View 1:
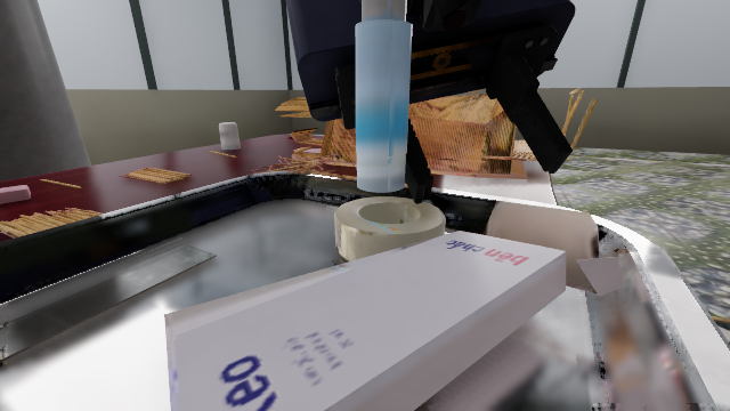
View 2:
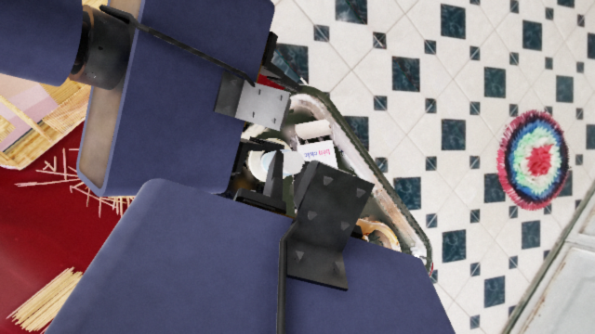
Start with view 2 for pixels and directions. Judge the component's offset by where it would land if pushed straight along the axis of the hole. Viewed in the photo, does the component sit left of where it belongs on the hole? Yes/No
Yes
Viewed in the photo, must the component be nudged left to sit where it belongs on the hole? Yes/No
No
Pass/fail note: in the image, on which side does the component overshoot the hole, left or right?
Left
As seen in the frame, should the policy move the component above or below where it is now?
Above
